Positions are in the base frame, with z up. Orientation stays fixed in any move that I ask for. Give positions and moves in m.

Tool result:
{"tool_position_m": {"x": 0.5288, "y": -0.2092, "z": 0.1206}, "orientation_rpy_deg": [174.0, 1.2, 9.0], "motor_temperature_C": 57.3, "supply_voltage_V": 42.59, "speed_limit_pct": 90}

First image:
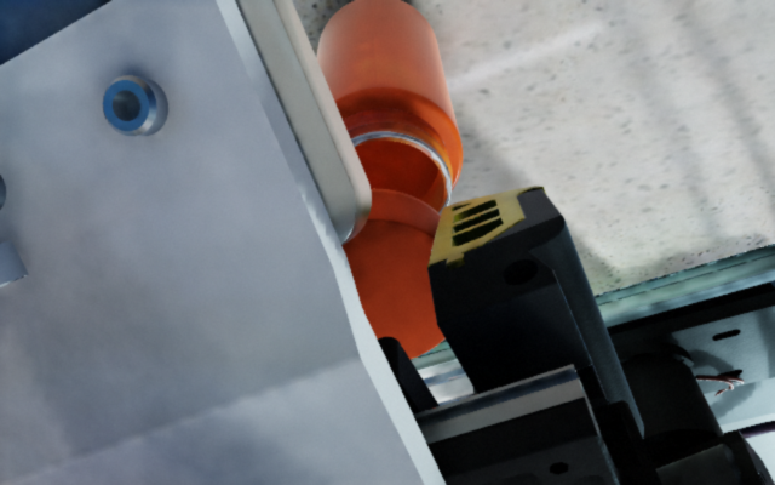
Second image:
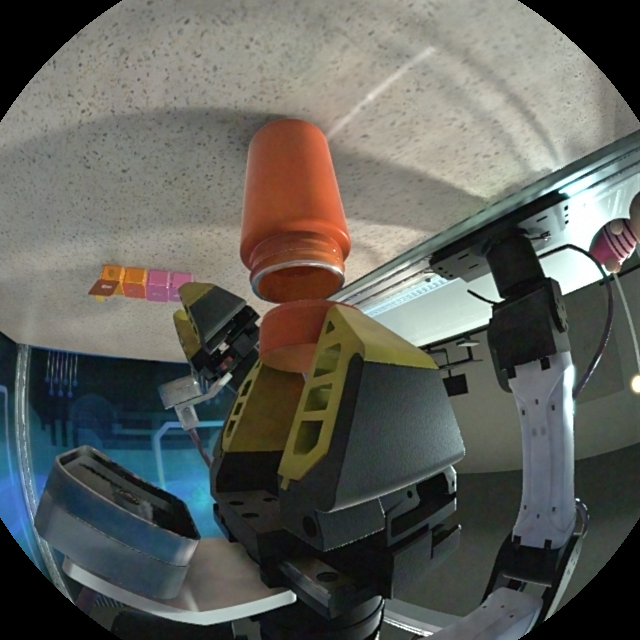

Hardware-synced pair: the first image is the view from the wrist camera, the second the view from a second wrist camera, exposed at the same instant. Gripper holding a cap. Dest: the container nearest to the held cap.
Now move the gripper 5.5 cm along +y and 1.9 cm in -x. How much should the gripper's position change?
{"x": -0.0190, "y": 0.0550, "z": 0.0000}
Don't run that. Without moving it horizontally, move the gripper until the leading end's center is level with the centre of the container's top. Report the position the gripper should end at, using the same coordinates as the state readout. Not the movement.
{"x": 0.5288, "y": -0.2092, "z": 0.1079}
